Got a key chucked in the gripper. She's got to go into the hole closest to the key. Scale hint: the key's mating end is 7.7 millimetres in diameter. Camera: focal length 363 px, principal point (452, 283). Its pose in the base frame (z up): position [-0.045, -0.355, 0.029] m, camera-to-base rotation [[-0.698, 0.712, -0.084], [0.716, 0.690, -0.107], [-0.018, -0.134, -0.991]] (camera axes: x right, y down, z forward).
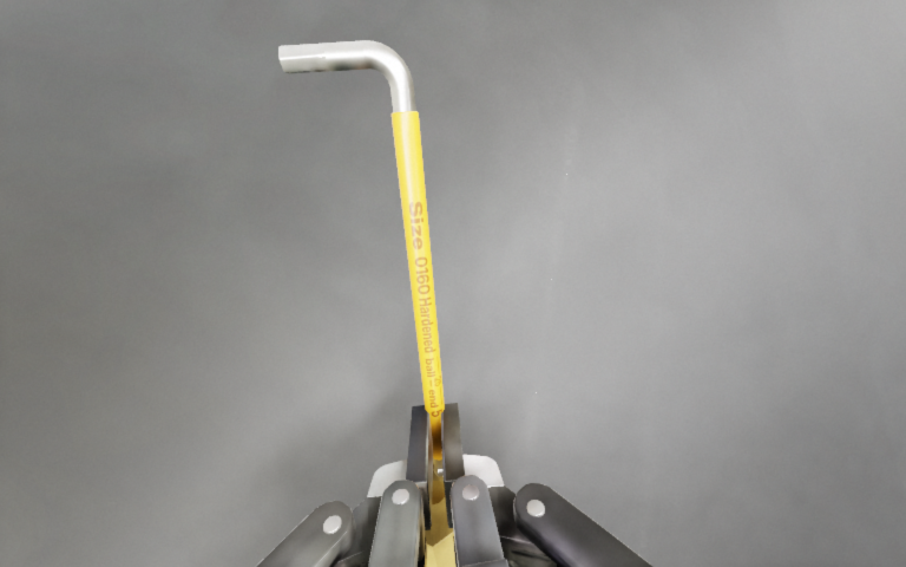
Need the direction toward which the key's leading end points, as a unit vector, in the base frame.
[0.58, 0.64, -0.51]
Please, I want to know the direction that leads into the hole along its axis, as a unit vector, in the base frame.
[0.52, 0.69, -0.50]
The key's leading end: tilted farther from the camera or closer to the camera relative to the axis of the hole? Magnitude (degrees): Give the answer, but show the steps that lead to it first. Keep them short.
If it were straight, the key would be seen about 41° from end-on
It's seen about 40° from end-on
Its back end leans 41 - 40 = 1° closer to the camera, so its leading end points farther from the camera
=> Farther, 1°
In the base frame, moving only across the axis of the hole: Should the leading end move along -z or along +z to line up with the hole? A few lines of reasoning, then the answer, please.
Move right ≈ -5.2 mm, along [-0.84, 0.53, -0.14]
Move farther from the camera ≈ -7.1 mm, along [-0.16, -0.49, -0.86]
z: -5.2 × -0.14 + -7.1 × -0.86 = 6.8 mm
=> +z
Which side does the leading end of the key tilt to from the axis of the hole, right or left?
Left
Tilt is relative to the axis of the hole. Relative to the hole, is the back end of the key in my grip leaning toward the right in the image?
Yes
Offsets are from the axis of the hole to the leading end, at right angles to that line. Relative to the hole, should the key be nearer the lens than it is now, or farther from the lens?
Nearer
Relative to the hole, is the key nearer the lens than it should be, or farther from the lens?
Farther
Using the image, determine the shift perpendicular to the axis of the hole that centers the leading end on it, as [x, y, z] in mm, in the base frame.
[5.5, 0.8, 6.8]
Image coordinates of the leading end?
(441, 472)
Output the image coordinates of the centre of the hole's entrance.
(433, 492)
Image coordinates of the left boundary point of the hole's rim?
(420, 496)
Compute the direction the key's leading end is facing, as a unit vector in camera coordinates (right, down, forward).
[0.06, 0.92, 0.39]
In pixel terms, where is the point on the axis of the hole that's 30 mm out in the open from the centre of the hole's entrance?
(420, 437)
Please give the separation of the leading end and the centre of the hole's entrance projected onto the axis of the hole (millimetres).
1.2 mm
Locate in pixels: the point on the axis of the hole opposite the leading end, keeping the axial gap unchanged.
(432, 490)
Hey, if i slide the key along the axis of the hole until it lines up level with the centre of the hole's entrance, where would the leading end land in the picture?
(441, 474)
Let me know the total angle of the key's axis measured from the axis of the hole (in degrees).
4°
